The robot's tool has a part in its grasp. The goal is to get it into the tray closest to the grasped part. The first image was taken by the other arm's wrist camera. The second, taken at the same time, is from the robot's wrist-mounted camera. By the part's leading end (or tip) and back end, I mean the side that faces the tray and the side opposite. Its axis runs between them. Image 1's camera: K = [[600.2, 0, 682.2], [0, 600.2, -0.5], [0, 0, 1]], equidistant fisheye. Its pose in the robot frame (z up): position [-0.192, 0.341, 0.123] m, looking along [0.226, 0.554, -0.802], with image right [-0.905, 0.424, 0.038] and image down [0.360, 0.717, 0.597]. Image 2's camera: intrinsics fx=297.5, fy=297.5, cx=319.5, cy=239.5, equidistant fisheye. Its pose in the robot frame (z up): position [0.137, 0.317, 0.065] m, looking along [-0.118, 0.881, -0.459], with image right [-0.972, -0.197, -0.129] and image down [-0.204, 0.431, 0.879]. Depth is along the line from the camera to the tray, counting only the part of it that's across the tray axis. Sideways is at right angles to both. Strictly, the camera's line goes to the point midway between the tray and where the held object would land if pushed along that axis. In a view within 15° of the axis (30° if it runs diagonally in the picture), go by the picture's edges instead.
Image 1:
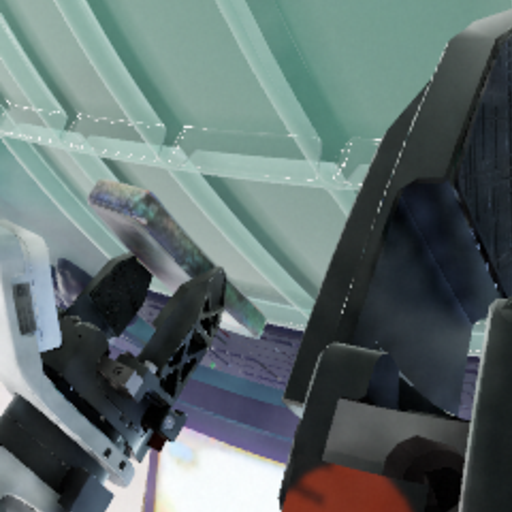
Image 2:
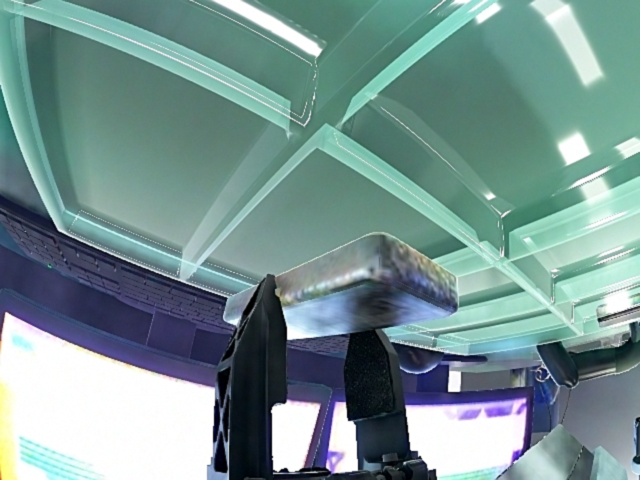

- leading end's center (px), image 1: (186, 255)
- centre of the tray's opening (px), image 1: (196, 253)
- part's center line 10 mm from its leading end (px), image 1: (178, 271)
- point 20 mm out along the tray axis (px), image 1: (182, 285)
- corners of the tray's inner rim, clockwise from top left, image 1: (68, 150), (166, 169), (320, 330), (218, 306)
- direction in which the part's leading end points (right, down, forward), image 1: [-0.02, -0.58, 0.81]
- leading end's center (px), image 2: (317, 290)
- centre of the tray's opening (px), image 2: (298, 277)
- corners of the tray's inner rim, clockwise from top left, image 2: (315, 146), (491, 264), (294, 315), (185, 280)
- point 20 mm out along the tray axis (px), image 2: (291, 318)
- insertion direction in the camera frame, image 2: [0.13, -0.88, 0.46]
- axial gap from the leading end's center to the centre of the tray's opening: 7.0 mm
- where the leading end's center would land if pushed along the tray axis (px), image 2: (319, 275)
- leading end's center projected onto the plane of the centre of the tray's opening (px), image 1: (191, 243)
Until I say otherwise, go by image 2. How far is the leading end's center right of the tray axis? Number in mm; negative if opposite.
9.5
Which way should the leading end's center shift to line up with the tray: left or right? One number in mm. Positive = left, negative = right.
9.5
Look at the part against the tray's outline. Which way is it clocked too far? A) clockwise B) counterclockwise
A
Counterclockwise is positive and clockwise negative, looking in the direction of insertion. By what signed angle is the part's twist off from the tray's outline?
-2°
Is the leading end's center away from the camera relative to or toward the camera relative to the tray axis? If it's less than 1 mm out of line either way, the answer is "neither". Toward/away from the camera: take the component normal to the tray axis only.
toward
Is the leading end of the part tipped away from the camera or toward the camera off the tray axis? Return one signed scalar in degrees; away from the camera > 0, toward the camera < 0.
1
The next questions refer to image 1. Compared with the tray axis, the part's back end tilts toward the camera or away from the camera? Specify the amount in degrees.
0°
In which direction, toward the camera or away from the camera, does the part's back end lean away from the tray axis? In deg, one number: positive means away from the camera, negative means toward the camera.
0
